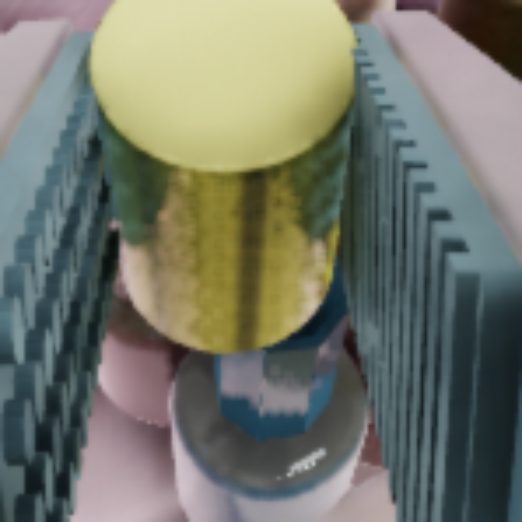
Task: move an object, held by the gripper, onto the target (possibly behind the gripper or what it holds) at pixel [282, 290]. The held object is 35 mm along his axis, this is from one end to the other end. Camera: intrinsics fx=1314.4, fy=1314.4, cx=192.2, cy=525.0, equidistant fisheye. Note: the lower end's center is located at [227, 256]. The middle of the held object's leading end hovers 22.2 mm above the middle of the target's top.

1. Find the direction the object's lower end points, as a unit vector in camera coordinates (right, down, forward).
[0.03, 0.25, 0.97]
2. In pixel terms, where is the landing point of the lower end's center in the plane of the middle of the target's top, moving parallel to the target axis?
[225, 343]
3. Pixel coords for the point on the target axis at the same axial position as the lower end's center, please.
[292, 198]
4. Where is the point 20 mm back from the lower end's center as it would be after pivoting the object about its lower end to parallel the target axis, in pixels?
[228, 153]
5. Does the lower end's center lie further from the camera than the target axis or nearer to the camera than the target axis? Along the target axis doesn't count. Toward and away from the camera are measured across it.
nearer
